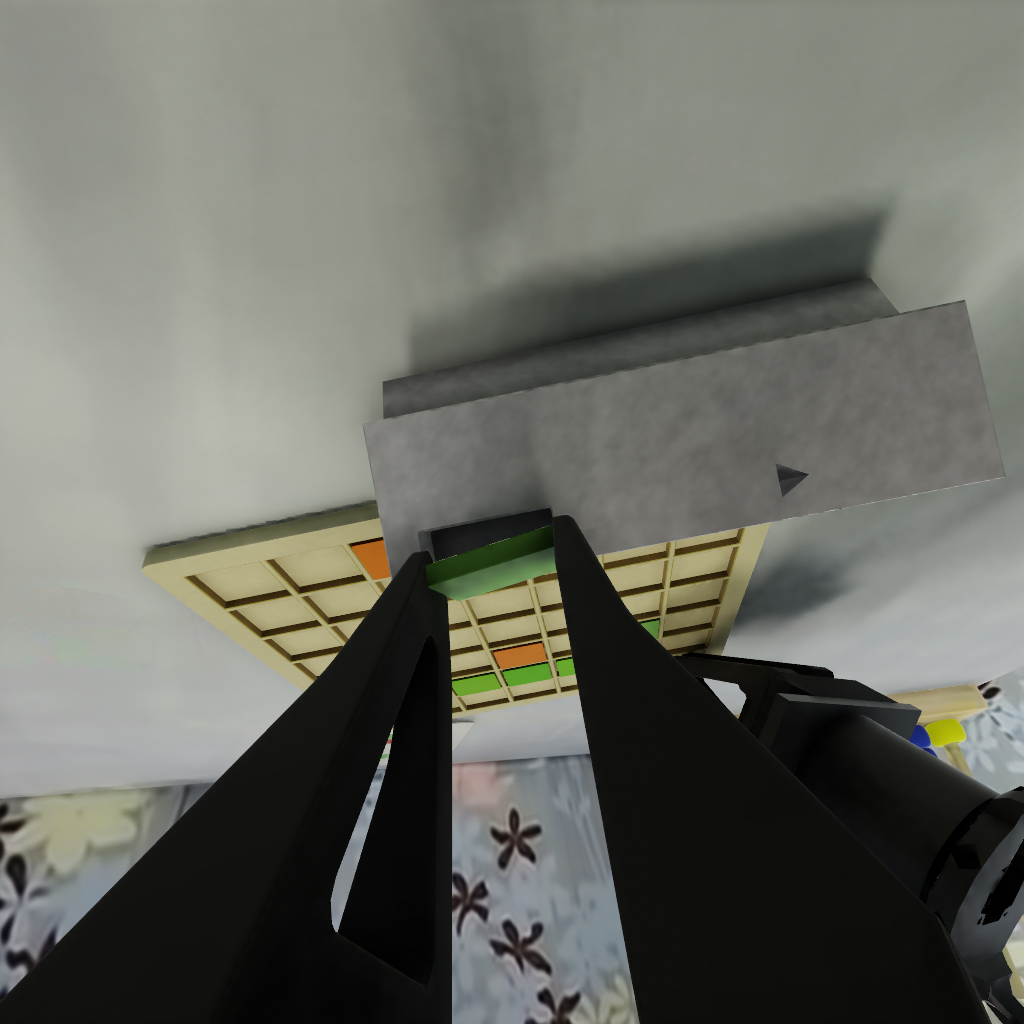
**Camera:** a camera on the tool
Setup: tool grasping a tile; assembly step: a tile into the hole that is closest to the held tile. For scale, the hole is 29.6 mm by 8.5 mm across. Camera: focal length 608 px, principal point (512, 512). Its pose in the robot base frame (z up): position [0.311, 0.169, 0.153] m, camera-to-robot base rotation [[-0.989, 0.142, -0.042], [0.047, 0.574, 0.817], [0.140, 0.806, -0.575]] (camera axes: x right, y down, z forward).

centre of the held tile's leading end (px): (511, 575)
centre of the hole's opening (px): (487, 537)
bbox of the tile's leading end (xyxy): [453, 548, 570, 602]
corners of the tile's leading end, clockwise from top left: (453, 584), (565, 548), (570, 566), (457, 602)
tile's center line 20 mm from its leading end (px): (495, 560)
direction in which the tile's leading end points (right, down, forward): [0.14, 0.24, 0.96]
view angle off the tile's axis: 12 degrees
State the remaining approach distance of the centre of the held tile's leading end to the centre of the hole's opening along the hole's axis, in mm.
Unclear when looking along the axis: probably 0 to 10 mm. A look from the side would help.
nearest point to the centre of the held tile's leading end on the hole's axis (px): (486, 537)
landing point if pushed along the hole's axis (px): (511, 574)
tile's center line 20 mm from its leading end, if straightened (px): (505, 583)
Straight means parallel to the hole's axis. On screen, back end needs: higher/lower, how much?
Lower, 12°
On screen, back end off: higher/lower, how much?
Higher, 12°
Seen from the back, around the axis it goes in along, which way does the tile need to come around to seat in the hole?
Clockwise
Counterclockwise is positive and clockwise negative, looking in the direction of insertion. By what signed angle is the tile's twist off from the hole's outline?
+7°
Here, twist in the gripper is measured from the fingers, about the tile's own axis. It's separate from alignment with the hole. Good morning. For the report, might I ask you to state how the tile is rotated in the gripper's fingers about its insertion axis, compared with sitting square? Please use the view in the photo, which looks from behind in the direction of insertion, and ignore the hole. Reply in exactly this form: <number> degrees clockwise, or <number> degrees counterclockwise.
9 degrees counterclockwise
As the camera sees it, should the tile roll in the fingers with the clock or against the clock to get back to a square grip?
with the clock
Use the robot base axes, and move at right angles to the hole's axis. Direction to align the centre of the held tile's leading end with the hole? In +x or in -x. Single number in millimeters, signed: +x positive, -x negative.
+4.0
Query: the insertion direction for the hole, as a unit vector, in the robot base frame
[-0.09, 0.84, -0.54]
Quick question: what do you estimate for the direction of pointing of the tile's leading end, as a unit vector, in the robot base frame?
[-0.15, 0.93, -0.34]
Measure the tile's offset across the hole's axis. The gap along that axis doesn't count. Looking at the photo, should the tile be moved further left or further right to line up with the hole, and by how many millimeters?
Further left, 5.2 mm
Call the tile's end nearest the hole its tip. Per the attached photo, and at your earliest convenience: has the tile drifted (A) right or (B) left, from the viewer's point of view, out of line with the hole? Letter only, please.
A
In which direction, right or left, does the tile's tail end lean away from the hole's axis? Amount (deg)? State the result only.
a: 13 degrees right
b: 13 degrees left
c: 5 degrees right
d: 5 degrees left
d
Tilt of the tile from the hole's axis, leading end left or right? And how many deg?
right, 5 degrees
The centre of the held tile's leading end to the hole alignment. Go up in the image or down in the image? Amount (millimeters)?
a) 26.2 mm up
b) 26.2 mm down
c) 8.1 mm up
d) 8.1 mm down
c
